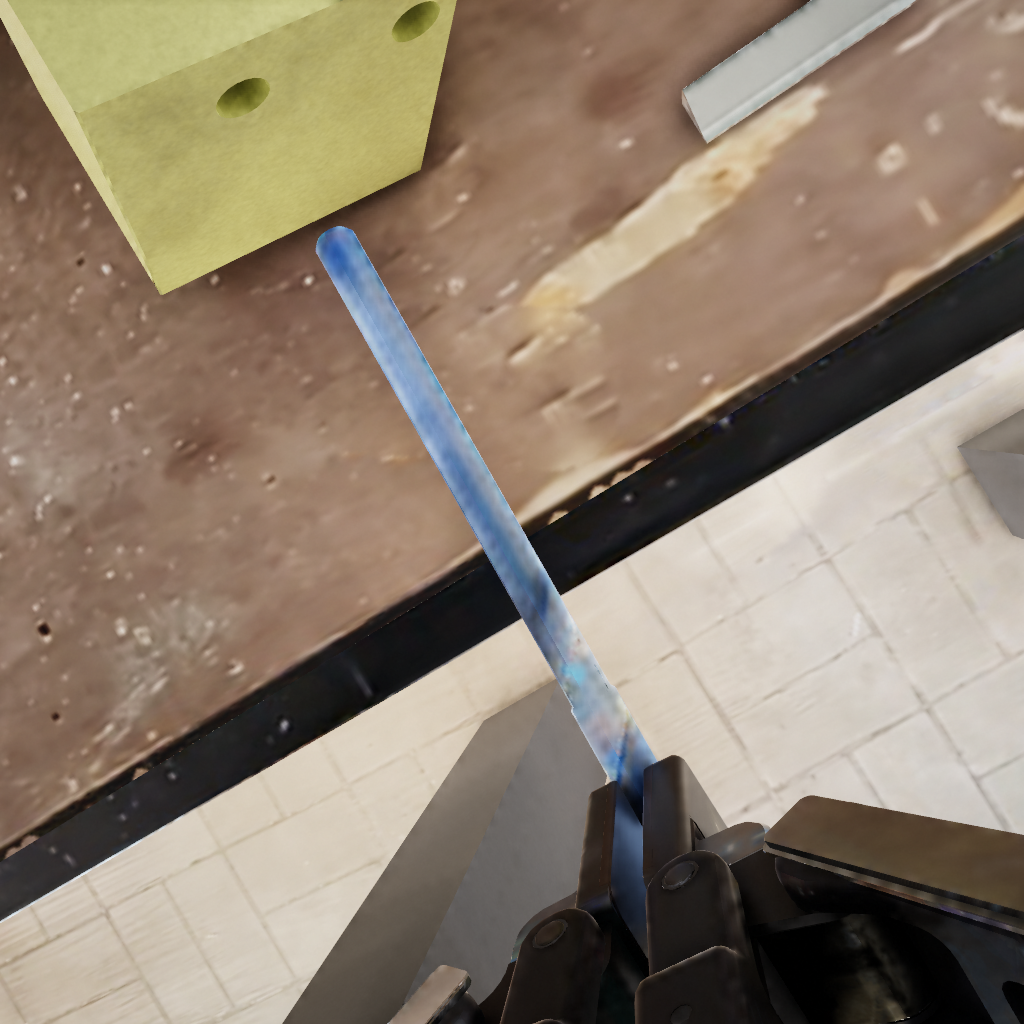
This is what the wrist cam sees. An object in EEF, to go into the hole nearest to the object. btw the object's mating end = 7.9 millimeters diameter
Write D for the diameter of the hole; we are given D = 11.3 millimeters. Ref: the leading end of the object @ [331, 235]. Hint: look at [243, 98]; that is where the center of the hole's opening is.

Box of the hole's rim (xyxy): [215, 77, 269, 118]
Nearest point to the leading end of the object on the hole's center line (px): [330, 243]
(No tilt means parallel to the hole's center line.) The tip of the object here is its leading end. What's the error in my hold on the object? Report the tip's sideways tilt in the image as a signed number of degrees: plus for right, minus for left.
2°
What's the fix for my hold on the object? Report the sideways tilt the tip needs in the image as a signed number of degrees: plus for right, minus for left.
-2°
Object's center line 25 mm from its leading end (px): [396, 350]
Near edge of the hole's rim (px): [234, 84]
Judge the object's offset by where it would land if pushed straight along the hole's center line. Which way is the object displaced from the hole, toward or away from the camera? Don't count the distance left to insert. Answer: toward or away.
toward
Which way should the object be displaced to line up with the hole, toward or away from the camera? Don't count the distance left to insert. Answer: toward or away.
away
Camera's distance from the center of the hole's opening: 20.3 cm
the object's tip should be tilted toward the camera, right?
yes
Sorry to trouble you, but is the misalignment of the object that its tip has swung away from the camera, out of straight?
Yes
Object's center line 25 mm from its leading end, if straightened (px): [400, 350]
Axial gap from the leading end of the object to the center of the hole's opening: 32.2 mm
